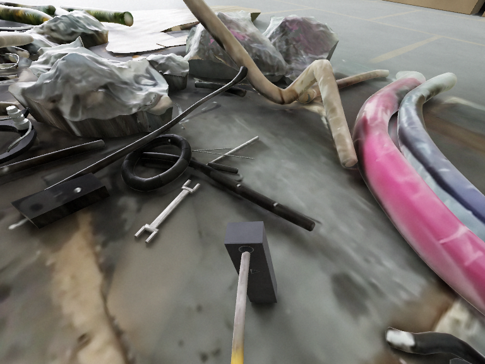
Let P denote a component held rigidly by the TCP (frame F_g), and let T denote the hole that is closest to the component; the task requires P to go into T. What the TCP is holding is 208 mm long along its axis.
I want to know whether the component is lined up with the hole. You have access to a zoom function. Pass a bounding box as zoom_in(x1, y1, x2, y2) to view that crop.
zoom_in(200, 200, 300, 300)
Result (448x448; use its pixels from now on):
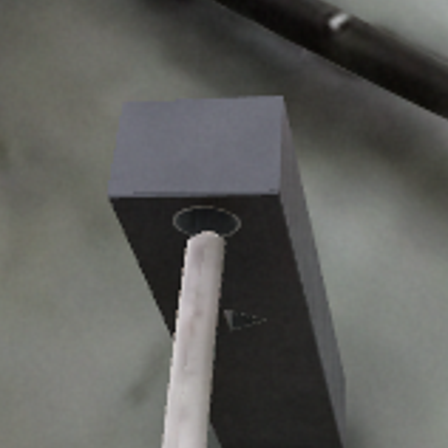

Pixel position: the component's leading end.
x=207, y=236

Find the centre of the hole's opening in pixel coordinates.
x=206, y=222

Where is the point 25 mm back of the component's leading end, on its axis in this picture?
x=187, y=436

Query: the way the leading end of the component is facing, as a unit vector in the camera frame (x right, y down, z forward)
[0.10, -0.73, 0.68]

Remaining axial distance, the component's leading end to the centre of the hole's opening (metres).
0.0075 m

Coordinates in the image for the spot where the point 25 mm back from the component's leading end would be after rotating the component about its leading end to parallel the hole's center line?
x=188, y=433

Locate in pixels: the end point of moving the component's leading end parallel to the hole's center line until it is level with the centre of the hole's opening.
x=211, y=186

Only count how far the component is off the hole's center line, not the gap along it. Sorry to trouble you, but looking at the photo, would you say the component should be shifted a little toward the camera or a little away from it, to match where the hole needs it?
away

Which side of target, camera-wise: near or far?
Near.

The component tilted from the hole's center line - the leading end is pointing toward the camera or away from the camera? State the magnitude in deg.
Toward, 2.6°

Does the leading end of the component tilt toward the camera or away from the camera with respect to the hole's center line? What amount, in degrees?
Toward, 2.6°

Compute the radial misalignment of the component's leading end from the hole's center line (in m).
0.0096 m
